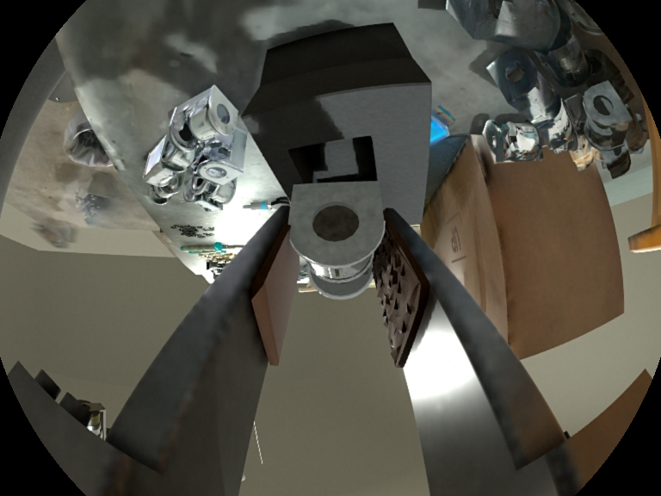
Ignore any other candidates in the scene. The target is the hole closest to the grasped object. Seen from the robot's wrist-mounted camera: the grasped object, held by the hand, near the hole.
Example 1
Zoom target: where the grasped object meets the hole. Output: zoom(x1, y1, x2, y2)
zoom(180, 70, 450, 340)
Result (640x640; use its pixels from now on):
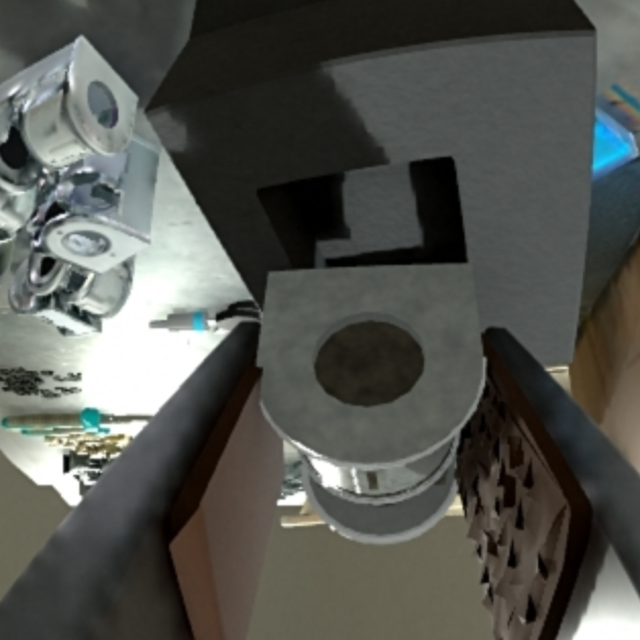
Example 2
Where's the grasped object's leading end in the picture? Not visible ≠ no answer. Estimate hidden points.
x=376, y=342
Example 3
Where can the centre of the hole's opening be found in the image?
x=377, y=256
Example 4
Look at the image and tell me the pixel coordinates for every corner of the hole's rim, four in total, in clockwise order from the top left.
x=254, y=189, x=453, y=155, x=474, y=314, x=322, y=331
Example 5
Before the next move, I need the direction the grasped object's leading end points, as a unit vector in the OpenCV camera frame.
[0.02, -0.89, 0.45]
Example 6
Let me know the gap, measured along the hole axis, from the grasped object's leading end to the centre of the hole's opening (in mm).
19.5 mm
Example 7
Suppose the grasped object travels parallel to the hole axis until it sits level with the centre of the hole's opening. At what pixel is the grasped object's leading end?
x=378, y=257
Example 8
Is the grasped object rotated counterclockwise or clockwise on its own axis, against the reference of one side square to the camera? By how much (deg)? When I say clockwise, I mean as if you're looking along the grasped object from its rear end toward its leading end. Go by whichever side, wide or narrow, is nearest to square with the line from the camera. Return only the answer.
Counterclockwise, 3.1°
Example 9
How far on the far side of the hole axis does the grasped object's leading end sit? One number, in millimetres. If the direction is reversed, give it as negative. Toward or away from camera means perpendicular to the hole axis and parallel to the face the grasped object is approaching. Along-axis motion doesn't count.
0.3
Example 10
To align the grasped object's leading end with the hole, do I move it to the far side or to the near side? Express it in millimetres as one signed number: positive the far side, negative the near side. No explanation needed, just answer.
-0.3
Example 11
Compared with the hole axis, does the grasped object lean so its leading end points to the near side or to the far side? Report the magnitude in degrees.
Near side, 1.0°
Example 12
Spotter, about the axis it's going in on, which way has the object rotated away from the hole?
Clockwise
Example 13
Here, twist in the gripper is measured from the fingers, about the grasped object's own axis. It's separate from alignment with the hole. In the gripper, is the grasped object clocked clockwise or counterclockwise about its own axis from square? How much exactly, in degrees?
Counterclockwise, 5.3°
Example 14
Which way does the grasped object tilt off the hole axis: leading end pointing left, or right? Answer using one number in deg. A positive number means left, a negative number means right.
1.2
